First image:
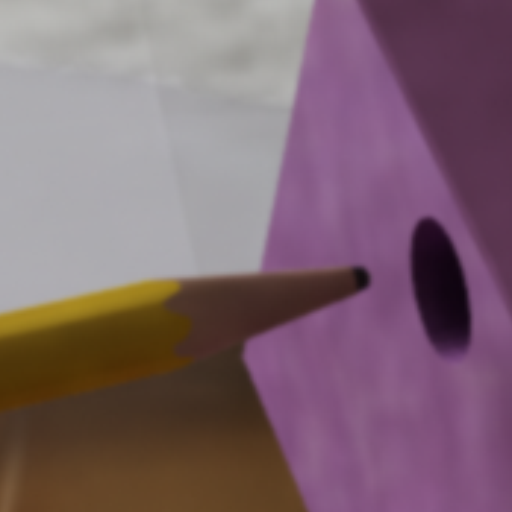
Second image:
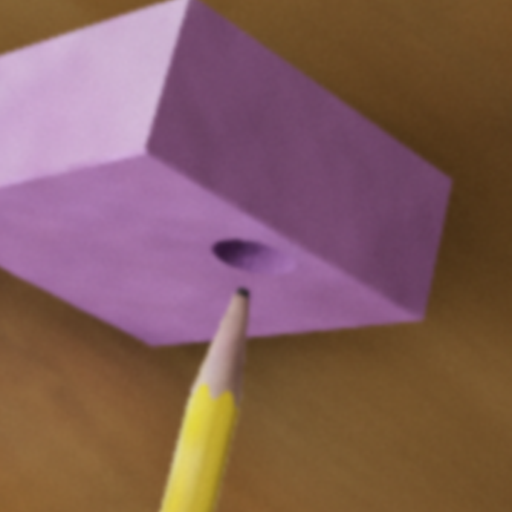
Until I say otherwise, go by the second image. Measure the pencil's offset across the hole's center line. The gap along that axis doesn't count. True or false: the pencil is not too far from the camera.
True
